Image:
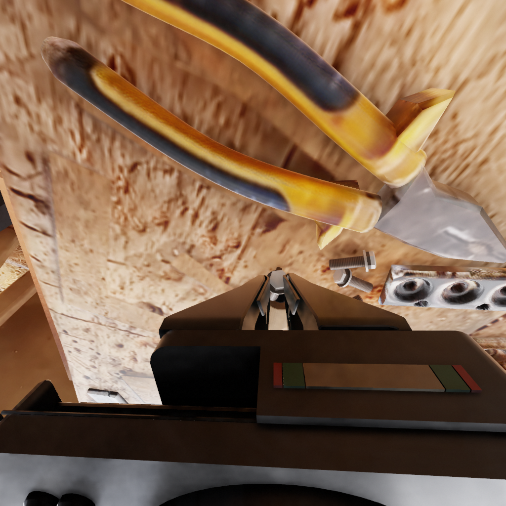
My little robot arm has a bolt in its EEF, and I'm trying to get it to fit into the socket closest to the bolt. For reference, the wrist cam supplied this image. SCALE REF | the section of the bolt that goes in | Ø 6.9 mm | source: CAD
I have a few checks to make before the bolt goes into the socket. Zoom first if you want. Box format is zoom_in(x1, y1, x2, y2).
zoom_in(220, 230, 320, 330)
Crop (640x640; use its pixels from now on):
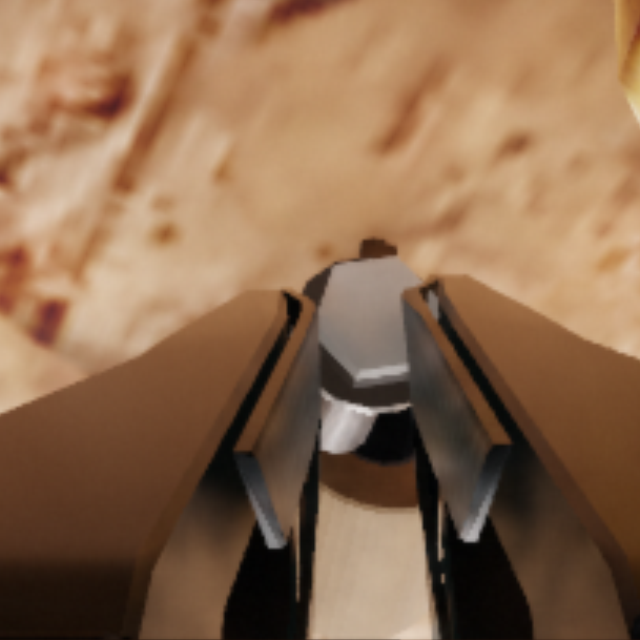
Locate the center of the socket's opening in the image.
(381, 427)
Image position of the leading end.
(334, 419)
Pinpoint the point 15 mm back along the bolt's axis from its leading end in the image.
(358, 361)
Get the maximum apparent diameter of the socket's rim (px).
89
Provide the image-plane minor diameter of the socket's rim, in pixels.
66
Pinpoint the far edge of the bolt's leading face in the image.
(344, 386)
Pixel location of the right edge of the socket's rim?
(425, 438)
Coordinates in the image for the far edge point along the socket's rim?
(389, 395)
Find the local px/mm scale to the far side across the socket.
8.0
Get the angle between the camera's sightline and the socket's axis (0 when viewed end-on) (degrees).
41
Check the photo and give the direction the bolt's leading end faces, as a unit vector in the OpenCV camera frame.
[-0.07, 0.48, 0.88]
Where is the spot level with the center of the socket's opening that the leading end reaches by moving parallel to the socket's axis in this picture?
(330, 439)
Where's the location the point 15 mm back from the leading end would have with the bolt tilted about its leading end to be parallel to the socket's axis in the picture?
(360, 308)
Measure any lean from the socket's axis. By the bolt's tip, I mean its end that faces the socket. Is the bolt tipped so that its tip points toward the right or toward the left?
Its tip points toward the left.
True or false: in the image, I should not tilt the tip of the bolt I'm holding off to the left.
True
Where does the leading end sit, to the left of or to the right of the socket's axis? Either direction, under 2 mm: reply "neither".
Left
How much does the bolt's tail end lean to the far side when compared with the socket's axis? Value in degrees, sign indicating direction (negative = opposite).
-20
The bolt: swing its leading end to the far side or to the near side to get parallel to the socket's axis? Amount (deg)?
20 deg to the near side
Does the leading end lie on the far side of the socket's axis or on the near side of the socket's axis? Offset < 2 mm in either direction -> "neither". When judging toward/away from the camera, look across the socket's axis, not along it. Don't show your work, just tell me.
Near side
